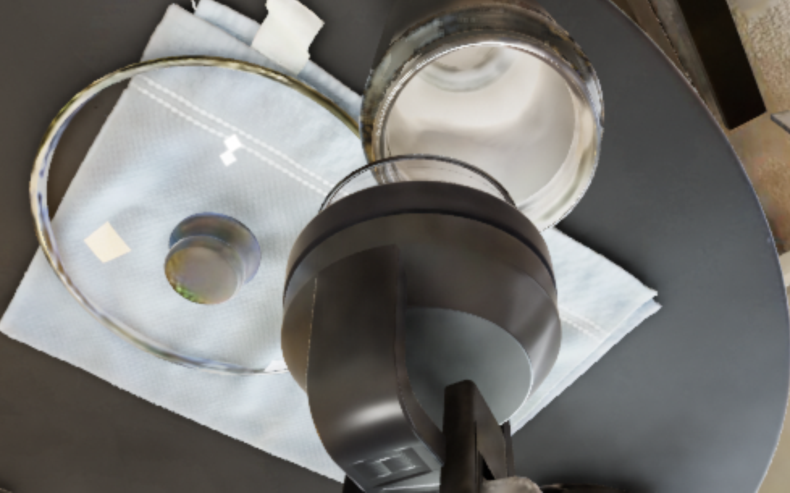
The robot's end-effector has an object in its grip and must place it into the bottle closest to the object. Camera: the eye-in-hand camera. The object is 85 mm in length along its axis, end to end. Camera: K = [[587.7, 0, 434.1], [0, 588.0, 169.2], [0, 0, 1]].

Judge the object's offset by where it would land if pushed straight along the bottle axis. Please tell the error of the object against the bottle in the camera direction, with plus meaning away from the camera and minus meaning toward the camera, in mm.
+25.2 mm

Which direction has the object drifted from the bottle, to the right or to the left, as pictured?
It has drifted to the left.

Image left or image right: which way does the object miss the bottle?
Image left

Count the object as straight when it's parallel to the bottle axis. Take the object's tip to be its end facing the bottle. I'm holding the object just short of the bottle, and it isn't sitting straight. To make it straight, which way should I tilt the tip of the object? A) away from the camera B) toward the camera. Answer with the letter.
A

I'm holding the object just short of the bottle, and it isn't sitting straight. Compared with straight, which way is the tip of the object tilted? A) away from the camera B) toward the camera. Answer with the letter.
B

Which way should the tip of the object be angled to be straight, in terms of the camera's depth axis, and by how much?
Away from the camera, 9°
